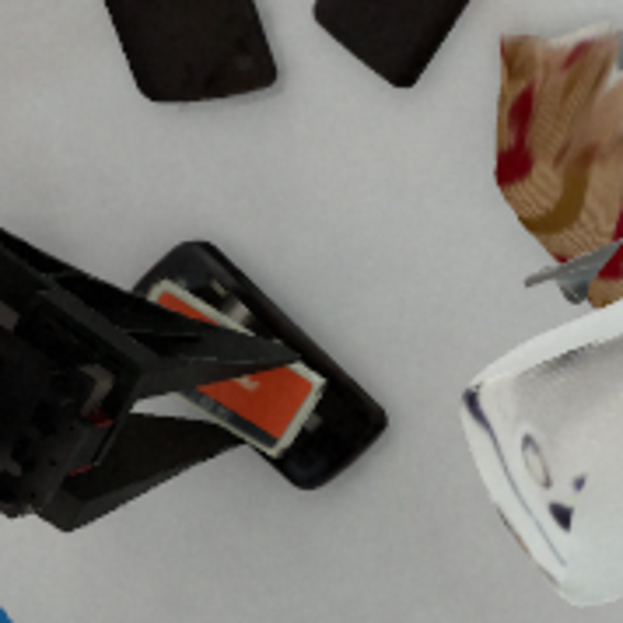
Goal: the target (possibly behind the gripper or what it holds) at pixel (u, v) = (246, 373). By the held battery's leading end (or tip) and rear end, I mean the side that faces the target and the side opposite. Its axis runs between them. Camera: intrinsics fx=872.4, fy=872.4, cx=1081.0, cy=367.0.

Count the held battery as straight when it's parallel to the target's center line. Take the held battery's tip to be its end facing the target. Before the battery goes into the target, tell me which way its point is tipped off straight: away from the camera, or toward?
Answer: Away

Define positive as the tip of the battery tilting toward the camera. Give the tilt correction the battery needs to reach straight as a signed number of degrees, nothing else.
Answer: 3

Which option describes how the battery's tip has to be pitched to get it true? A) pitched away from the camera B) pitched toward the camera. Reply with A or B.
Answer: B

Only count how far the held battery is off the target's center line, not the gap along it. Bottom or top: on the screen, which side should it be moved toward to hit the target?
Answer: bottom

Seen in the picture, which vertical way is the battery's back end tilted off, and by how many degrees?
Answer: Down, 4°

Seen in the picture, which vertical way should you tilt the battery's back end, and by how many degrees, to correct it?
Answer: Up, 4°

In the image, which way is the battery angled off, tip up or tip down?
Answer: Tip up

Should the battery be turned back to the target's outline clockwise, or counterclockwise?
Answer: clockwise

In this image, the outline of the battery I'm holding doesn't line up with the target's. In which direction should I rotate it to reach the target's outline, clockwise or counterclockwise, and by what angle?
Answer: Clockwise, 10°.
